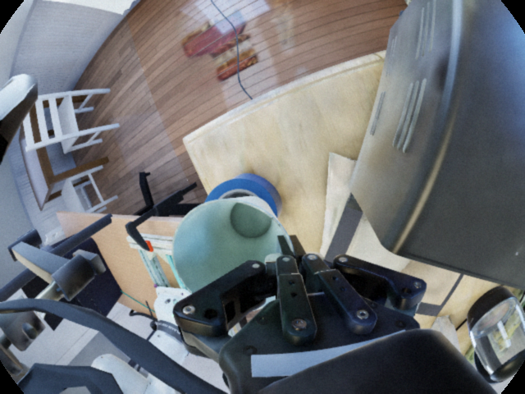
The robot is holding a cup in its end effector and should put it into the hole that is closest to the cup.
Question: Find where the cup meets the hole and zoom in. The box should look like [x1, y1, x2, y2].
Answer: [190, 170, 320, 300]
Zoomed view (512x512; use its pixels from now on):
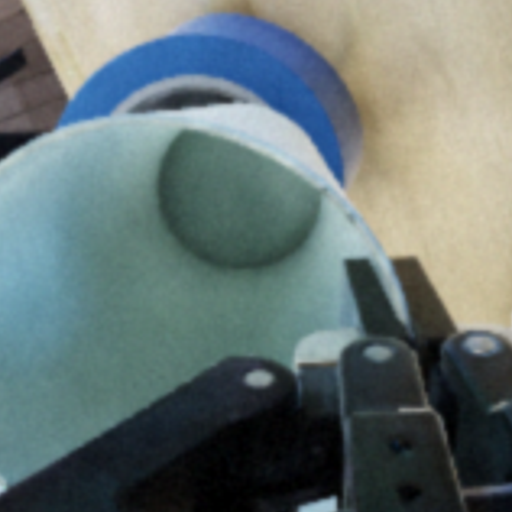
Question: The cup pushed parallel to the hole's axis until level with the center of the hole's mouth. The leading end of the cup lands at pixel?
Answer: (239, 188)
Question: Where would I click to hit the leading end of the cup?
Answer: (240, 188)
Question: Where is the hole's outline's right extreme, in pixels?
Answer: (291, 184)
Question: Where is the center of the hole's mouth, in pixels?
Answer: (193, 183)
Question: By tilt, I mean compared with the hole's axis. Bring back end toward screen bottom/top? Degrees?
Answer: Toward screen top, 14°
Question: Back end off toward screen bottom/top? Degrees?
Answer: Toward screen bottom, 14°
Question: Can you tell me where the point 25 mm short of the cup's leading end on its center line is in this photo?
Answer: (230, 209)
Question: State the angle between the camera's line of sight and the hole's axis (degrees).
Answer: 3
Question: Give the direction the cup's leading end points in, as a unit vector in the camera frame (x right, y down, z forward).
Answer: [0.06, -0.15, 0.99]
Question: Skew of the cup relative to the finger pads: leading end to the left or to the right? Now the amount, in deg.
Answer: 7 degrees right
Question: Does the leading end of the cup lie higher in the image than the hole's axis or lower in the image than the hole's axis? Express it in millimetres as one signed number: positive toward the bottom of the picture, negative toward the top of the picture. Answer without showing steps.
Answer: 1.5
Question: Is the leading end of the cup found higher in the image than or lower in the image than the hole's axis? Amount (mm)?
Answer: 1.5 mm lower
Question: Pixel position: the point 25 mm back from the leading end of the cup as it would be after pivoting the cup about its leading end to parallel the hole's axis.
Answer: (240, 189)
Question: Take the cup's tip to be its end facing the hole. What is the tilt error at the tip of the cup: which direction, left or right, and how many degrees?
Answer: Right, 7°
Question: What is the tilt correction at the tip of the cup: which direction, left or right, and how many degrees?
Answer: Left, 7°
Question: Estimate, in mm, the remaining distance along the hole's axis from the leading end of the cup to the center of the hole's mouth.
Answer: Unclear when looking along the axis: probably 0 to 18 mm. A look from the side would help.
